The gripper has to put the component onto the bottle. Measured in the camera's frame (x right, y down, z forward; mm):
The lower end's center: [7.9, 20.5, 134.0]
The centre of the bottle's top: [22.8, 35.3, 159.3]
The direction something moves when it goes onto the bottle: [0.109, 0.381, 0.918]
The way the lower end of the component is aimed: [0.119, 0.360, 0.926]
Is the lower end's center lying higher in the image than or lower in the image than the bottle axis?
higher

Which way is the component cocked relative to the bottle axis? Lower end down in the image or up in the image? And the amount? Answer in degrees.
up, 1°

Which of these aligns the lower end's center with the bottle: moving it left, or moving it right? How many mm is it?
right, 12 mm

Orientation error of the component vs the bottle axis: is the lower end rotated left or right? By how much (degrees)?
right, 1°
